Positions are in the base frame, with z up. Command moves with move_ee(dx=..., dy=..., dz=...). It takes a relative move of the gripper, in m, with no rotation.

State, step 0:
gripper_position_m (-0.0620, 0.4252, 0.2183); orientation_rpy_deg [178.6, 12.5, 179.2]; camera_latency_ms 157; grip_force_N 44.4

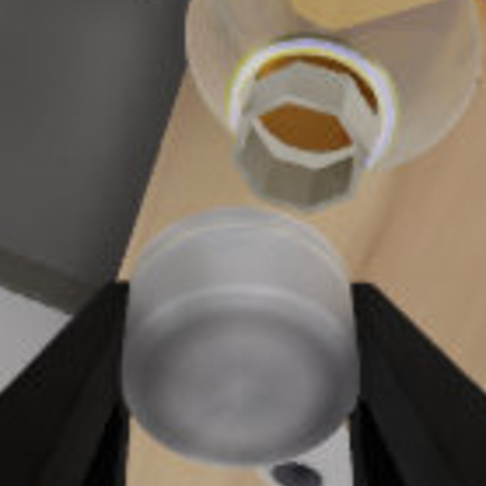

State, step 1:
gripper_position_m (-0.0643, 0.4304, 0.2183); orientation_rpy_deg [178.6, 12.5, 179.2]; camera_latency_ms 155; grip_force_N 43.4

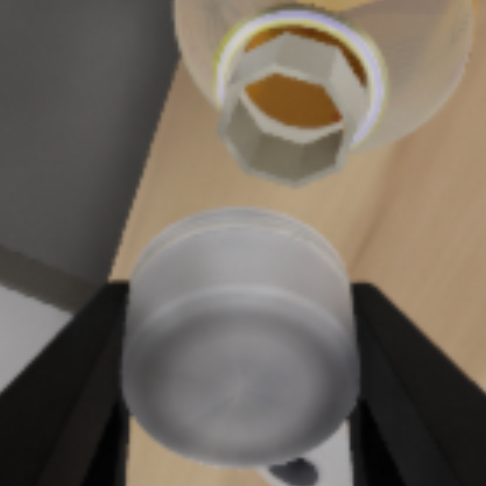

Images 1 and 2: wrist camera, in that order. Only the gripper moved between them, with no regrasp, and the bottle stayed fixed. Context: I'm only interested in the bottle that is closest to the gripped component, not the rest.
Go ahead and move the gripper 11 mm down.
move_ee(dx=0.0000, dy=0.0000, dz=-0.0110)
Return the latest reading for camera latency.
155 ms
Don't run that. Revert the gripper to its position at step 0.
move_ee(dx=0.0023, dy=-0.0052, dz=0.0000)
